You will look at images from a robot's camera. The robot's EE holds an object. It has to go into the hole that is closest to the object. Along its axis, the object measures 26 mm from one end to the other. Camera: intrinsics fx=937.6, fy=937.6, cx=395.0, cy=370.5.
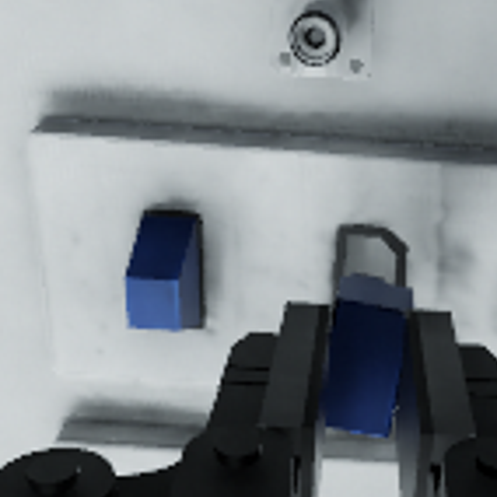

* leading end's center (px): (367, 323)

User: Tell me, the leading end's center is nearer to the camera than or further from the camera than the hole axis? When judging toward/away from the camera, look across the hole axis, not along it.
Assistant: further

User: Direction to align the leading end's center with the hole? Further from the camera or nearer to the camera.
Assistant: nearer
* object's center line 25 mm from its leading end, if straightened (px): (361, 393)
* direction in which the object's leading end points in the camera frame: [0.00, -0.33, 0.94]
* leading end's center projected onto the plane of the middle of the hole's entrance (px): (369, 294)
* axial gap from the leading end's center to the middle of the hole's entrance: 12.8 mm
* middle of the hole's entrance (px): (369, 282)
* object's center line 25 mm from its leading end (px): (363, 369)

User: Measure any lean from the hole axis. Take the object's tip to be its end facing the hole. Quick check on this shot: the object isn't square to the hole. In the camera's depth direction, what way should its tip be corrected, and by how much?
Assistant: Toward the camera, 9°
